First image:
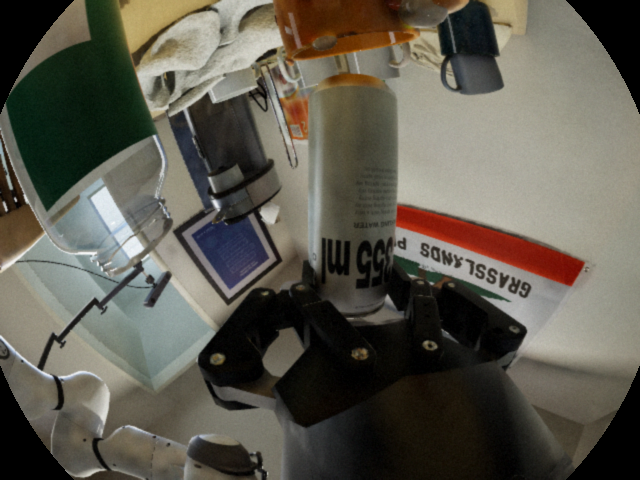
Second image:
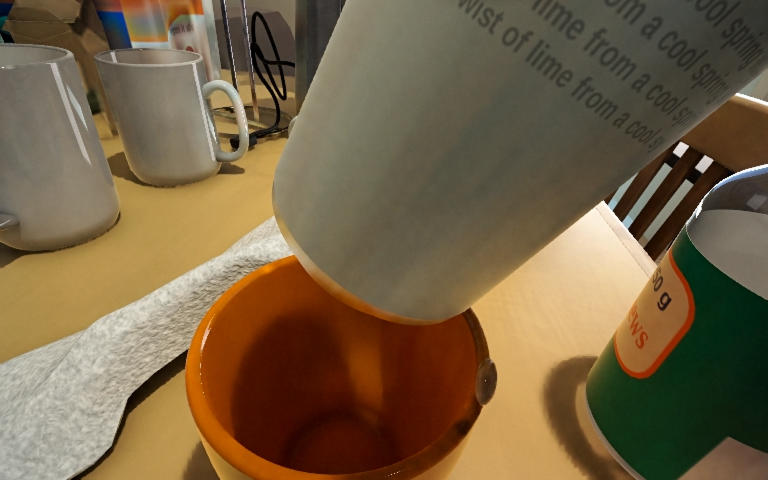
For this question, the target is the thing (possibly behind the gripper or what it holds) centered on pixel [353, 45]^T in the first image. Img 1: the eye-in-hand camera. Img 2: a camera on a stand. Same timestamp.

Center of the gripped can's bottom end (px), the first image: (352, 86)
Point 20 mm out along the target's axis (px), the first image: (360, 72)
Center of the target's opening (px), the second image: (345, 330)
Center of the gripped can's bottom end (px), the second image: (369, 242)
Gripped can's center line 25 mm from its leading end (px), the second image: (421, 173)
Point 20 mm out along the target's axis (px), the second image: (347, 279)
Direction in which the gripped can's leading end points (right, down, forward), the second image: [-0.49, 0.62, 0.61]
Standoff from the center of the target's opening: 28.7 mm
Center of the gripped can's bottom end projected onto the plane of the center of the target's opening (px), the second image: (364, 317)
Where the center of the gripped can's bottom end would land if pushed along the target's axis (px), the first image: (342, 47)
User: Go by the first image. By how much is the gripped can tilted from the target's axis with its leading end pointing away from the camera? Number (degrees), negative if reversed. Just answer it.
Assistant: +25
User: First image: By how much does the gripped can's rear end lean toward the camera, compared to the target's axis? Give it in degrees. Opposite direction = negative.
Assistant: +25
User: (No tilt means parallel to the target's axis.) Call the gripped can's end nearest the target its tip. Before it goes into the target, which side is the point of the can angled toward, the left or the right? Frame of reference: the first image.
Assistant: It's angled toward the right.
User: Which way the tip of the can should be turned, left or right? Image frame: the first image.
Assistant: It should be turned to the left.
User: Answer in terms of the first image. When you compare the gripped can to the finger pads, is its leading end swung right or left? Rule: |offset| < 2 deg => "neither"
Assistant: neither
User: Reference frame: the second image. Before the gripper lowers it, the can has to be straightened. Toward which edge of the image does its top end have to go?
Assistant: Left
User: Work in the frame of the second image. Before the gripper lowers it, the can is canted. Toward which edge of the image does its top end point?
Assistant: Right
